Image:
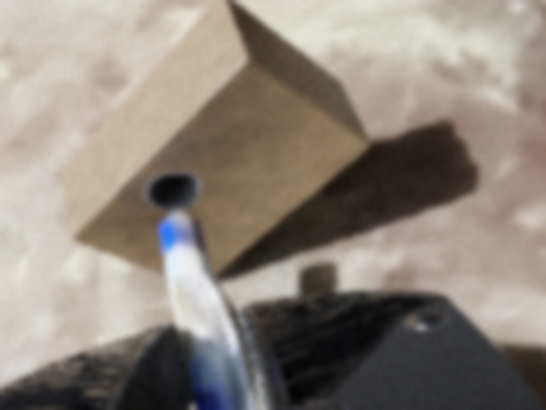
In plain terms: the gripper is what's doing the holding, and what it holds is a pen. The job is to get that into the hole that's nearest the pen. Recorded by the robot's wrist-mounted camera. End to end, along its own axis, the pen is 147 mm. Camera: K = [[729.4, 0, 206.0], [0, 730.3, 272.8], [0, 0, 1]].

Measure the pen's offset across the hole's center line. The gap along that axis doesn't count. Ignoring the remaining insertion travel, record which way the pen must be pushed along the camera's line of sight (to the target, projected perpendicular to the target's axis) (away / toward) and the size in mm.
Toward, 1.8 mm

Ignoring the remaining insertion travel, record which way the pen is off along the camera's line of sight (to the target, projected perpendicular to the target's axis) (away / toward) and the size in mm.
Away, 1.8 mm

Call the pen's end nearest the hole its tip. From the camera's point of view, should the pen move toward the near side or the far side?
Toward the near side.

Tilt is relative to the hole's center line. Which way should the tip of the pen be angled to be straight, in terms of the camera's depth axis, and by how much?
Away from the camera, 11°

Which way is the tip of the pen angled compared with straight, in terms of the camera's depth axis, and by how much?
Toward the camera, 11°

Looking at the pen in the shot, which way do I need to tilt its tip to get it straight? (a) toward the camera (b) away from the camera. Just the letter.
b
